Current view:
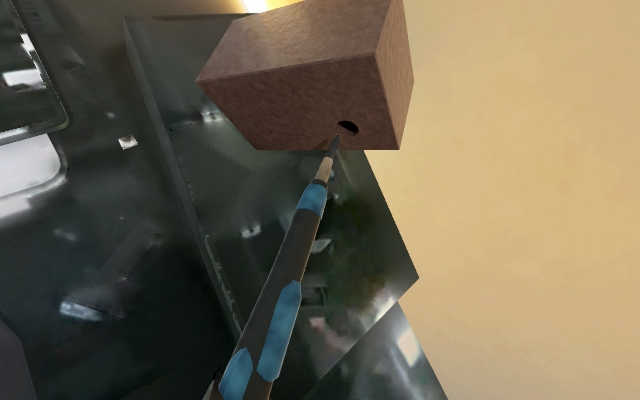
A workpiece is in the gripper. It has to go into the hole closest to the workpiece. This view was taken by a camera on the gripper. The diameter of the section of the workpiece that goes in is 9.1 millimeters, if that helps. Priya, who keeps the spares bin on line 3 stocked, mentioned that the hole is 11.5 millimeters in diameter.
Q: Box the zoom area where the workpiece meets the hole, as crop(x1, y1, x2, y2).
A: crop(300, 100, 400, 200)
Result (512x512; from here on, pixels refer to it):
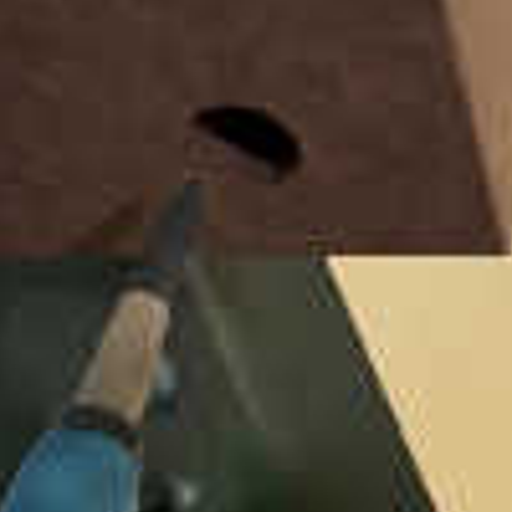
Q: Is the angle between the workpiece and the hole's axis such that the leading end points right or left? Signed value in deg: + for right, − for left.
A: 1
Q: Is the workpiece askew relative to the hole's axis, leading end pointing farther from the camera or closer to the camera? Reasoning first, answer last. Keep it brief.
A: Leading end at [190, 181]
30 mm back along its center line: [99, 432]
If it were straight, that would be at [103, 450]
The difference has a component of 14.8 px closer to the camera
At about 4.98 px/mm, that's 14.8 / 4.98 = 3.0 mm
Its back end leans asin(3.0 / 30) = 6° that way, so its leading end points farther from the camera
Answer: Farther
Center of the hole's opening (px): [242, 146]
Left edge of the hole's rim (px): [184, 128]
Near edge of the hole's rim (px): [254, 108]
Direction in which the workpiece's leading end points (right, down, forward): [0.29, -0.83, 0.48]
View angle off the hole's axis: 52 degrees
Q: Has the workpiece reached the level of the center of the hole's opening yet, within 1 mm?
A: No
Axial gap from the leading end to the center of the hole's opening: 5.8 mm
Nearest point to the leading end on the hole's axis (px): [227, 193]
